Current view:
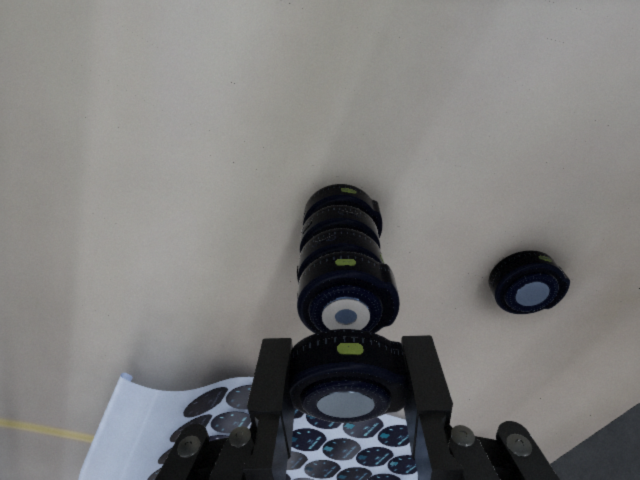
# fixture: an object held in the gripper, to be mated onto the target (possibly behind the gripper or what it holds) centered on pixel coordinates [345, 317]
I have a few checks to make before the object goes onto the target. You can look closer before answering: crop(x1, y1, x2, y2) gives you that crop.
crop(290, 240, 470, 420)
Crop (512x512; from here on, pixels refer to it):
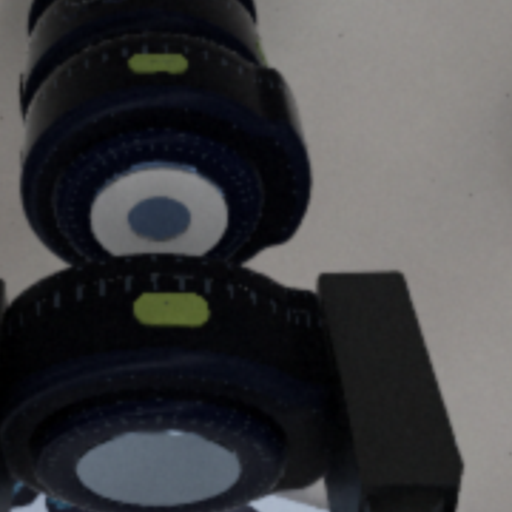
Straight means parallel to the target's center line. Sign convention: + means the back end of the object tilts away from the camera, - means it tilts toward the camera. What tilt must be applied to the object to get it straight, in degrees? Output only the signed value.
-9
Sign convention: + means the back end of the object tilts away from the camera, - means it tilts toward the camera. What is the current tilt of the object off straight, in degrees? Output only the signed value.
+9
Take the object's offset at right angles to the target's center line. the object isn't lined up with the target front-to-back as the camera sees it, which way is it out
forward, toward the camera
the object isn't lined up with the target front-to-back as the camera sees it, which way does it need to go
back, away from the camera
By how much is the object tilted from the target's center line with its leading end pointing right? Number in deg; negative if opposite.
1
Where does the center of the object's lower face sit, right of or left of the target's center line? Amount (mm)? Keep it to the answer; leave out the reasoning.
0 mm
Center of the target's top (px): [159, 221]
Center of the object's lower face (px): [164, 341]
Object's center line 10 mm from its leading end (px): [168, 446]
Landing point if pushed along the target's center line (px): [157, 214]
